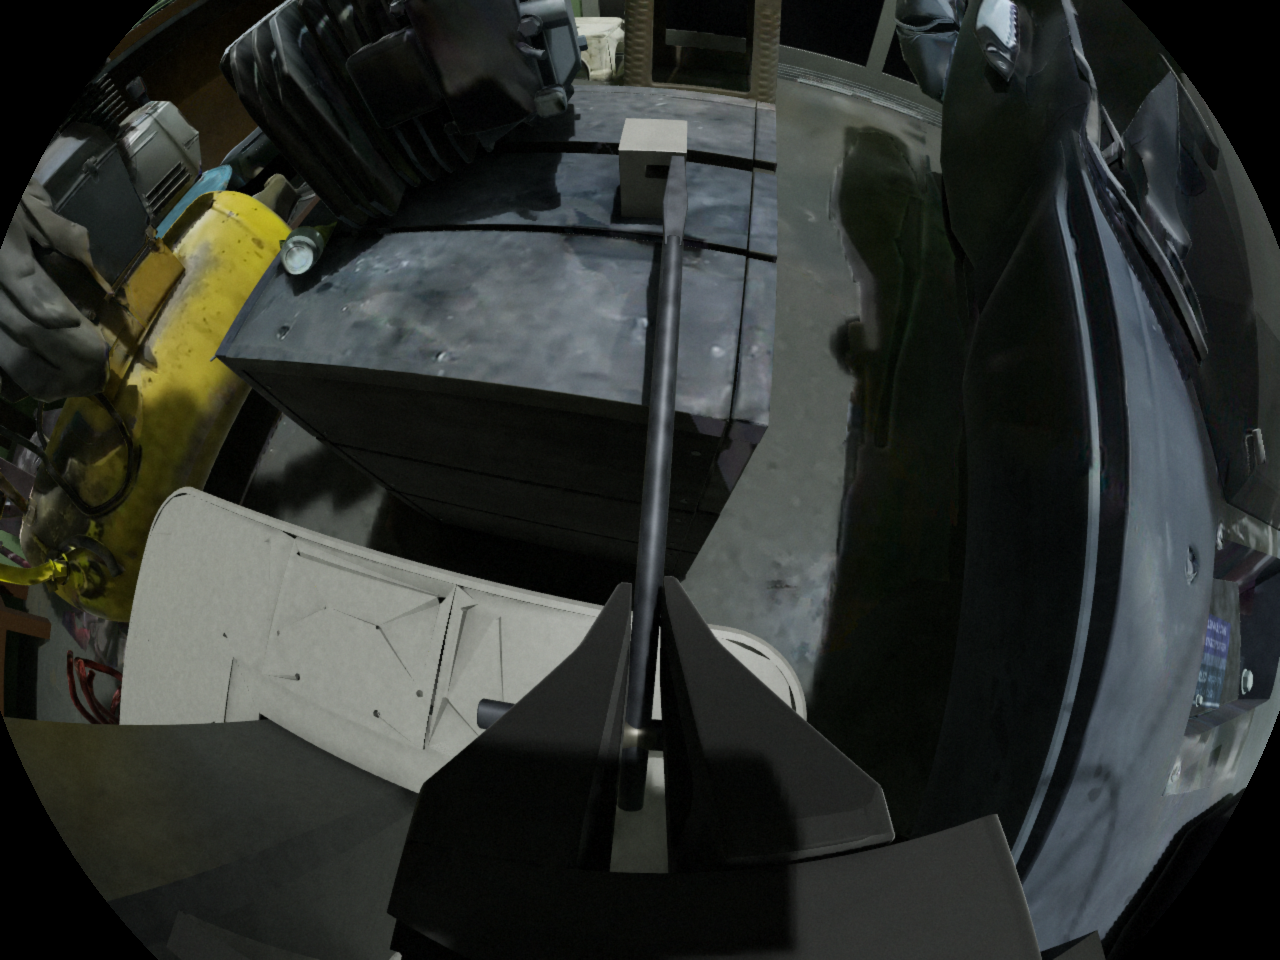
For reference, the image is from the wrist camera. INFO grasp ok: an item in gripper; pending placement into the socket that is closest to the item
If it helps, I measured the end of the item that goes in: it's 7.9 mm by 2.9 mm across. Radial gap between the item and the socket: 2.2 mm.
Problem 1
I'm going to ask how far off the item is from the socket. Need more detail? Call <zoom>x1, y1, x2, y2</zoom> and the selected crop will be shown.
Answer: <zoom>640, 110, 770, 240</zoom>
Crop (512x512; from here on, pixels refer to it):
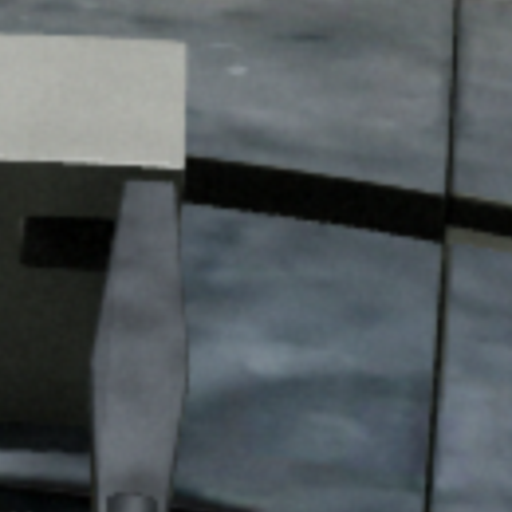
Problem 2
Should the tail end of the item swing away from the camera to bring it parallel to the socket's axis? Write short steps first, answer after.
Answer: If it were straight, the item would be seen about 30° from end-on
It's seen about 37° from end-on
Its tail end leans 37 - 30 = 7° away from the camera, so its leading end points toward the camera
So: no
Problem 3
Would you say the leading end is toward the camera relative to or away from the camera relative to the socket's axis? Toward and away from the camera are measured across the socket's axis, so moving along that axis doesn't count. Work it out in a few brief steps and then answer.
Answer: Leading end at [149, 183], socket at [74, 243]
Gap along the axis ≈ 11.8 mm
Pushed straight in, it lands at [151, 130]
Its miss has a component of 118.1 px toward the camera
Scale that way ≈ 7.53 px/mm
Offset = 118.1 / 7.53 = 15.7 mm
So: toward
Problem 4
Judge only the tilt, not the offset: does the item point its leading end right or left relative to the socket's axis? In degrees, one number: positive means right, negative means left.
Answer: 0
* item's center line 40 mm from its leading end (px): [134, 451]
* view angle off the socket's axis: 32°
